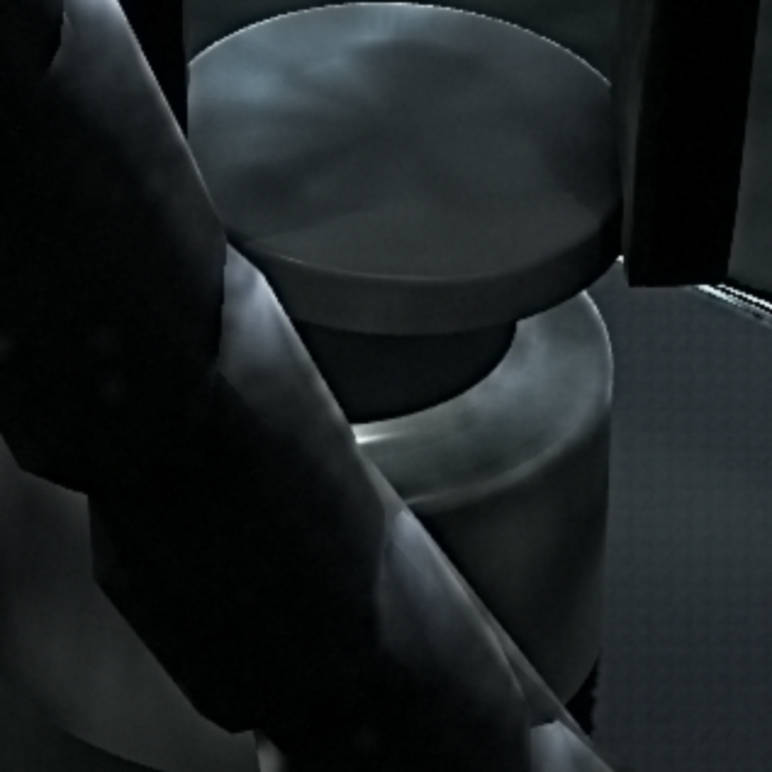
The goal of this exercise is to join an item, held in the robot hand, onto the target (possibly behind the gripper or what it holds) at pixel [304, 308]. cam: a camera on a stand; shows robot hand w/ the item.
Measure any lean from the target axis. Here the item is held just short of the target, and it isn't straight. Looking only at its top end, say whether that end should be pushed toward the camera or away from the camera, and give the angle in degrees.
Away from the camera, 4°

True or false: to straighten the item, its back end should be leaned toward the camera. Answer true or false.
false

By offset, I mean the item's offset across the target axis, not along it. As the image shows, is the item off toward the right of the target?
Yes

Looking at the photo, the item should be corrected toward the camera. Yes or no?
Yes

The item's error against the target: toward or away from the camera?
Away
